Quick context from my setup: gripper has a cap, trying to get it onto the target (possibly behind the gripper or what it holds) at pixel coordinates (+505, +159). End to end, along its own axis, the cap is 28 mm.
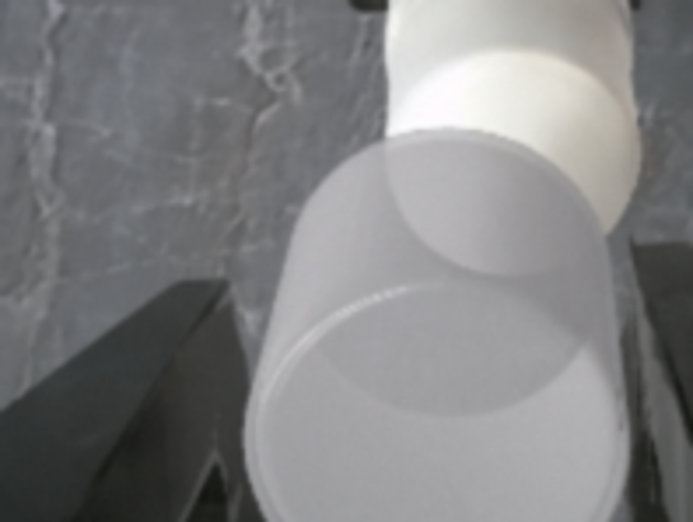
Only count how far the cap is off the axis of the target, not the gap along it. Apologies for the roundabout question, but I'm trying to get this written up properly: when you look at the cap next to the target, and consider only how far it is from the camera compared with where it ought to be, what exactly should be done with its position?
Move it closer to the camera
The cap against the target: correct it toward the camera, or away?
toward the camera
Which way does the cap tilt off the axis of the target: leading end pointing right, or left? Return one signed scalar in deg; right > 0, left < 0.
0
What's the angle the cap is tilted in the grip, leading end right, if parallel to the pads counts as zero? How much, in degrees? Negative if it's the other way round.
1
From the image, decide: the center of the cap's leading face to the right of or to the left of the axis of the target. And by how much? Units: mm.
left, 4.2 mm
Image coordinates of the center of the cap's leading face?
x=448, y=279
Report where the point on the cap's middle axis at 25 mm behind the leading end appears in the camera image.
x=437, y=436
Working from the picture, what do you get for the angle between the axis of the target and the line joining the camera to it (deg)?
21°
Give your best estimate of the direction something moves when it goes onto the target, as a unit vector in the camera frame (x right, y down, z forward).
[0.04, -0.35, 0.94]
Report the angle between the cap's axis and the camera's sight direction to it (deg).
24°
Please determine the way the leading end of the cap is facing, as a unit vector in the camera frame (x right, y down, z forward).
[0.03, -0.34, 0.94]
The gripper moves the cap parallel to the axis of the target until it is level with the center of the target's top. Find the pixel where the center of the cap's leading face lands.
x=456, y=181
